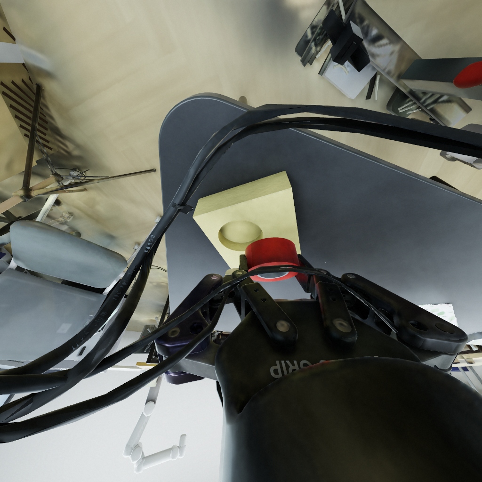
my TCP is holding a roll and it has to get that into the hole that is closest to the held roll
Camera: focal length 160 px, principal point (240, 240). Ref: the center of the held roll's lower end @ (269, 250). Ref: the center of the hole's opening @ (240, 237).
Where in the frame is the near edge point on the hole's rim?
(238, 220)

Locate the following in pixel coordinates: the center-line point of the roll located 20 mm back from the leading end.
(272, 268)

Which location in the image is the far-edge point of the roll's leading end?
(268, 261)

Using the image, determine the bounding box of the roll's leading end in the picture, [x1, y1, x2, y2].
[244, 237, 295, 261]

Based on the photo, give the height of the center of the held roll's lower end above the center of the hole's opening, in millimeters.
24.9 mm

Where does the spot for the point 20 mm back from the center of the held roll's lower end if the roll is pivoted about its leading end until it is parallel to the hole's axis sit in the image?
(271, 267)

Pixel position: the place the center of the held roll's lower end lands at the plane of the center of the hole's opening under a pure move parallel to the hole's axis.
(267, 233)

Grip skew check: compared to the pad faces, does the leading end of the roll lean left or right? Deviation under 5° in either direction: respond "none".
none

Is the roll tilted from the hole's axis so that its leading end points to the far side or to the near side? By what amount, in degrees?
Near side, 10°

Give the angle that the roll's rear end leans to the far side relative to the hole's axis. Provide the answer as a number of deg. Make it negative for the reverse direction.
10

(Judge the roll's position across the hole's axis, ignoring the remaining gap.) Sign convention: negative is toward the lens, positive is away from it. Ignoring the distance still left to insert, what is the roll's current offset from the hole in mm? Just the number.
-3.4
